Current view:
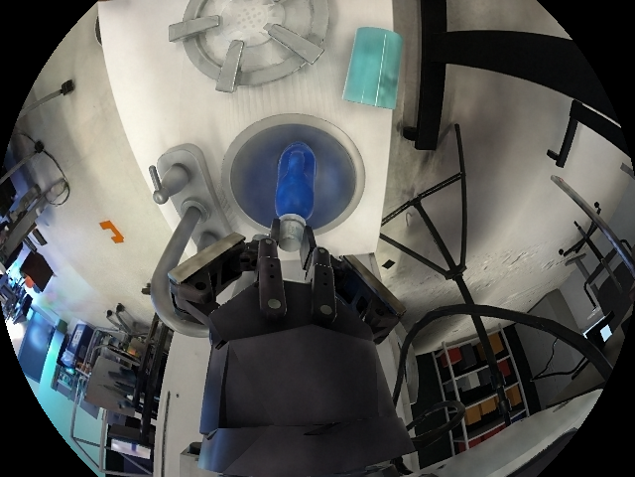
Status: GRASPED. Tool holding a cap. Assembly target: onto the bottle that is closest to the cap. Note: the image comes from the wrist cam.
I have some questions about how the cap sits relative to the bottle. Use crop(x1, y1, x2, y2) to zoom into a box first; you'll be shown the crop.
crop(240, 180, 340, 280)
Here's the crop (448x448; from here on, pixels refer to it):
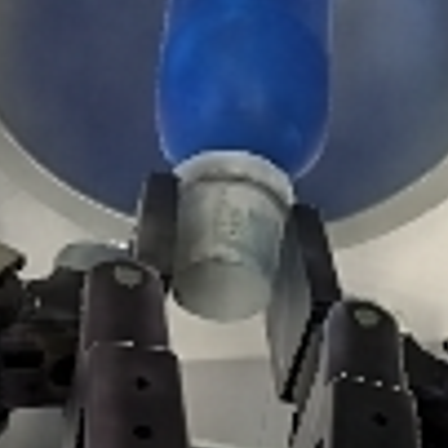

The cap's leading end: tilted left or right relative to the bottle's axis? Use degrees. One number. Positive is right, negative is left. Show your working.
Leading end at [229, 195]
20 mm back along its center line: [222, 274]
If it were straight, that would be at [225, 265]
The difference has a component of 2.9 px left
At about 5.44 px/mm, that's 2.9 / 5.44 = 0.5 mm
Its tail end leans asin(0.5 / 20) = 1° that way, so its leading end points right
Final answer: 1

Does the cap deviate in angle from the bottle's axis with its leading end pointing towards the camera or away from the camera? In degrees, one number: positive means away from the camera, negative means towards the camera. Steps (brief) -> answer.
Leading end at [229, 195]
20 mm back along its center line: [222, 274]
If it were straight, that would be at [225, 265]
The difference has a component of 8.9 px away from the camera
At about 3.91 px/mm, that's 8.9 / 3.91 = 2.3 mm
Its tail end leans asin(2.3 / 20) = 7° that way, so its leading end points towards the camera
Final answer: -7

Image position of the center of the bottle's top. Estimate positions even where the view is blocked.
[242, 143]

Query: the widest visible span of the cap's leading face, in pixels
128 px

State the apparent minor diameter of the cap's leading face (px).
88 px

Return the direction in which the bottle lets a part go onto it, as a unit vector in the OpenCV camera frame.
[-0.05, -0.69, 0.72]

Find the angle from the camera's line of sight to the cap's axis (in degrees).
47 degrees

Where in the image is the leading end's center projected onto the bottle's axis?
[239, 195]

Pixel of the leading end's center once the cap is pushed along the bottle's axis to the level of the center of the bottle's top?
[232, 143]
